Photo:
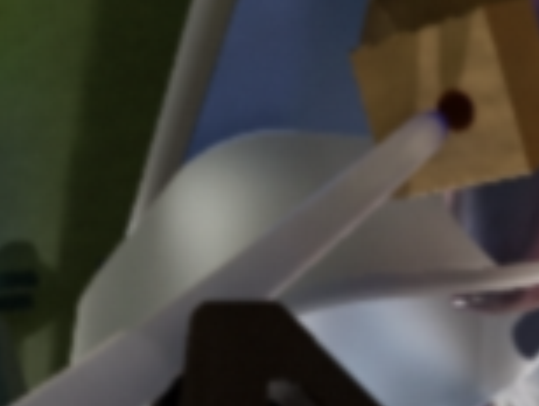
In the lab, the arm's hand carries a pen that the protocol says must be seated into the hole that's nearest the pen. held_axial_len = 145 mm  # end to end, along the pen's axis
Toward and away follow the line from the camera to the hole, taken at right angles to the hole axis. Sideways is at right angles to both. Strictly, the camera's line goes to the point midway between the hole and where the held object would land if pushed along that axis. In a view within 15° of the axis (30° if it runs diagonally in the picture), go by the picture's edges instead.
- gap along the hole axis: 2 mm
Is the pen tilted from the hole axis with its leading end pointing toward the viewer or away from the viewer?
away
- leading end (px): (435, 124)
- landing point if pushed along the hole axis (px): (440, 122)
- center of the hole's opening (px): (455, 110)
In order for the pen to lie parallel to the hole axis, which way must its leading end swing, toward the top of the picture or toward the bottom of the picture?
down
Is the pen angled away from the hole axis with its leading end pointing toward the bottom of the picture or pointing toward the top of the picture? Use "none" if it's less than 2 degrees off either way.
up
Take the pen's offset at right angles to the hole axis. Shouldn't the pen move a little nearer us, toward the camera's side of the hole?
Yes
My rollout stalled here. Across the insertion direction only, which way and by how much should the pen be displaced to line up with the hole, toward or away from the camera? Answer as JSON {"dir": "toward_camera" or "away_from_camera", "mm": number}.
{"dir": "toward_camera", "mm": 5}
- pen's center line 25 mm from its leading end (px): (389, 164)
